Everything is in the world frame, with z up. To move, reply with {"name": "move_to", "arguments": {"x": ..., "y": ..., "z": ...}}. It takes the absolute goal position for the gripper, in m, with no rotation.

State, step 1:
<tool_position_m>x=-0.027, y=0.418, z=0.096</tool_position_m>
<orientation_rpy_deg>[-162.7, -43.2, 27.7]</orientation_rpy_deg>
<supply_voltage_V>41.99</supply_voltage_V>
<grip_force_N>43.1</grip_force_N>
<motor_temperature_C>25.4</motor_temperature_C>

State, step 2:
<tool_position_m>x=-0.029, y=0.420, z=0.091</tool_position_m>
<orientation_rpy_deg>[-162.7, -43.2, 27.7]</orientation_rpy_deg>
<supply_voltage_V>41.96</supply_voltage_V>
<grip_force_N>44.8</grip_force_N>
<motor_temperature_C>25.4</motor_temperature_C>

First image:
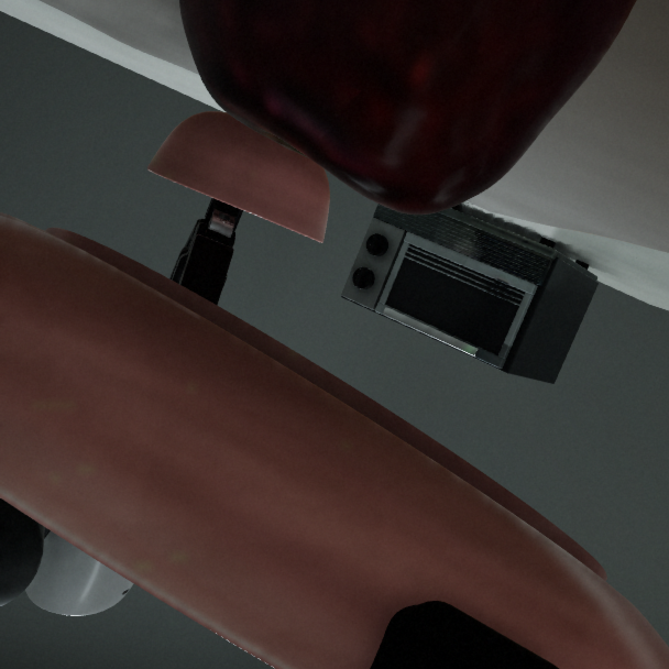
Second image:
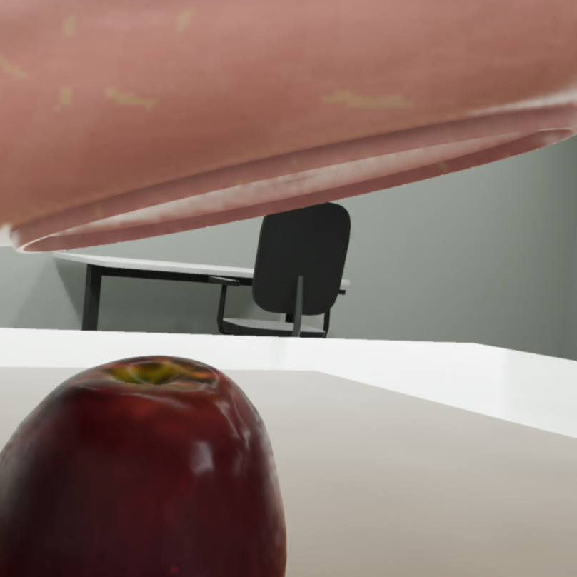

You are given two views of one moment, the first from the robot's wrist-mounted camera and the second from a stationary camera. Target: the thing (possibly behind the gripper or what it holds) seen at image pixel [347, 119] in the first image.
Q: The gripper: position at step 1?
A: x=-0.027, y=0.418, z=0.096
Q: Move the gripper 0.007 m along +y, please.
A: {"name": "move_to", "arguments": {"x": -0.029, "y": 0.427, "z": 0.091}}
